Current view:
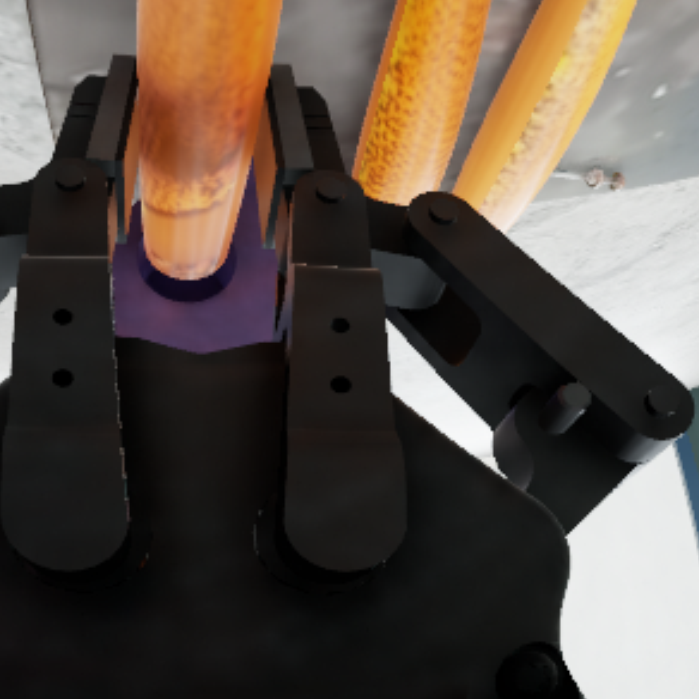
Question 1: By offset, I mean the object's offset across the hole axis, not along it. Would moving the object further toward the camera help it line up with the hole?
Yes
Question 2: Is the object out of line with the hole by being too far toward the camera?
No
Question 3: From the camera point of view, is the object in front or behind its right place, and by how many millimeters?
Behind, 2.0 mm
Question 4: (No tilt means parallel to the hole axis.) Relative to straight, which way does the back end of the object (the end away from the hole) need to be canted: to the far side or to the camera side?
Camera side
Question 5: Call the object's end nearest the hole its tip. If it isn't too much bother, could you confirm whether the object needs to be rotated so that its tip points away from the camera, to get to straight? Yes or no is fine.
Yes
